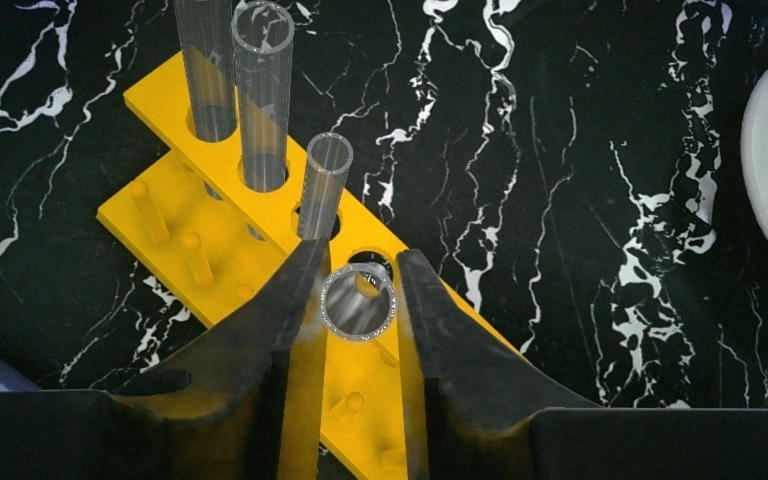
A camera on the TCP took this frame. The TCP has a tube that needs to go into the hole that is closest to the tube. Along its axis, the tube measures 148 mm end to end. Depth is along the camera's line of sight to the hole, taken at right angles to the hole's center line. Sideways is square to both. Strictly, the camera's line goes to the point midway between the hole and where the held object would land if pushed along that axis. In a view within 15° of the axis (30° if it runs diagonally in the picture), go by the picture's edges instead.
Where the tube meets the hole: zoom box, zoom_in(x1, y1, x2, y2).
zoom_in(290, 200, 470, 380)
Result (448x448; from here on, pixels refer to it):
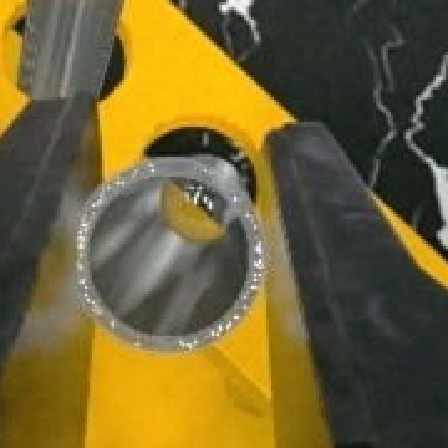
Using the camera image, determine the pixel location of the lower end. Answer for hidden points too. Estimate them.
(202, 200)
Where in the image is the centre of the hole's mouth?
(201, 175)
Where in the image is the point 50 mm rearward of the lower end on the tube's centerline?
(195, 211)
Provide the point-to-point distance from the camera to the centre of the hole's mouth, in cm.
28.5 cm
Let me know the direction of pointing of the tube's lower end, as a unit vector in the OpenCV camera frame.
[0.00, 0.03, 1.00]
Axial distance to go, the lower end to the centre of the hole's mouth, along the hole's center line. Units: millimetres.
3.5 mm
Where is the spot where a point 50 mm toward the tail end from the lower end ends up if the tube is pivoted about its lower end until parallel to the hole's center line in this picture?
(253, 107)
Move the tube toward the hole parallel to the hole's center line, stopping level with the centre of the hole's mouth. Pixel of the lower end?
(199, 205)
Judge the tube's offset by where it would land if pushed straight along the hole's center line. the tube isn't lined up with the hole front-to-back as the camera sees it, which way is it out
forward, toward the camera
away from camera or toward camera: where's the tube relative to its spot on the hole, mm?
toward camera, 4.8 mm
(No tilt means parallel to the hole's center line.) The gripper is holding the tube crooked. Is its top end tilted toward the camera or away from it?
toward
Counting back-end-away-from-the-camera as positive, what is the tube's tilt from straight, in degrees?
-18.9 degrees
